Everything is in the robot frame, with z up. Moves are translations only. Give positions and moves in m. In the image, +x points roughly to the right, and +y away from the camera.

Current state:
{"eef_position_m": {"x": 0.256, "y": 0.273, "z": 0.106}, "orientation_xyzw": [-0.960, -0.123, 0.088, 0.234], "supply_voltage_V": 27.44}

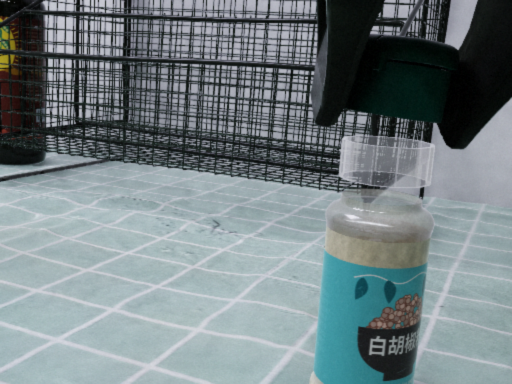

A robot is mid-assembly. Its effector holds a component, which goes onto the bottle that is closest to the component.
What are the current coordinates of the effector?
{"x": 0.256, "y": 0.273, "z": 0.106}
